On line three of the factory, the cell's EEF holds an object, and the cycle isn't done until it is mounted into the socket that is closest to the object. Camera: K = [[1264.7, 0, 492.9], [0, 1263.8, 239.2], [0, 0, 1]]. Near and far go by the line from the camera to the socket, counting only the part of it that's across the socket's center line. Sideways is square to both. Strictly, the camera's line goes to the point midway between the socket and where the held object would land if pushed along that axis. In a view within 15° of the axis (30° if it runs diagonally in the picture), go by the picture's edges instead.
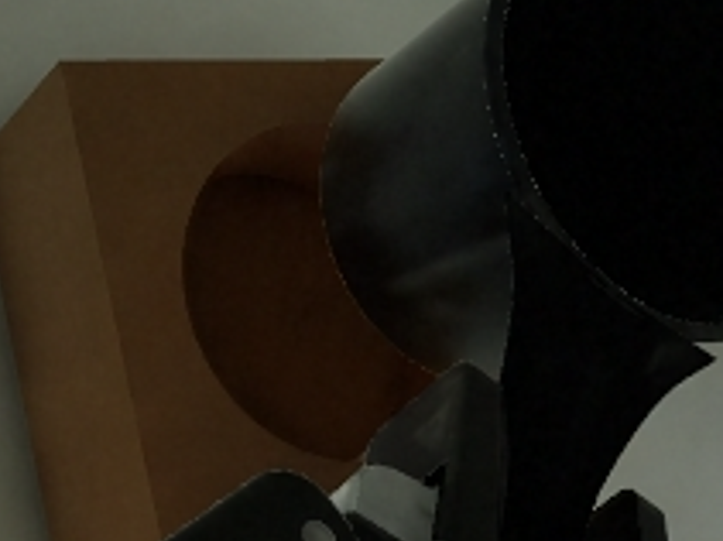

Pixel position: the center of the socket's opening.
(347, 286)
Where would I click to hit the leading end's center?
(465, 220)
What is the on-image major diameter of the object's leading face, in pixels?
340
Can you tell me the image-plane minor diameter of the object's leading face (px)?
258
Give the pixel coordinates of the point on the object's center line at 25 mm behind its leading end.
(541, 181)
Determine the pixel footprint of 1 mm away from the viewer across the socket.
3.9
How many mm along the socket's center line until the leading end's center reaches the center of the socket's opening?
25.4 mm
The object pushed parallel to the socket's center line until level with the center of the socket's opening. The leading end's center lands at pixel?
(398, 254)
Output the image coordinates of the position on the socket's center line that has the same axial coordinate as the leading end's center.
(413, 252)
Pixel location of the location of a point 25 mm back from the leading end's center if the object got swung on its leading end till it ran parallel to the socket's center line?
(541, 180)
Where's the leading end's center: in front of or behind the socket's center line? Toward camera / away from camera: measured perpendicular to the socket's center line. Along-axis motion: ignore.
Behind
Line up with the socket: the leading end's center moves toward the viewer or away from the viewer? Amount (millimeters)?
15.7 mm toward
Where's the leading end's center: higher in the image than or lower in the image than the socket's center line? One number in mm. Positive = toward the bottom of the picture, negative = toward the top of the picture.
-1.0
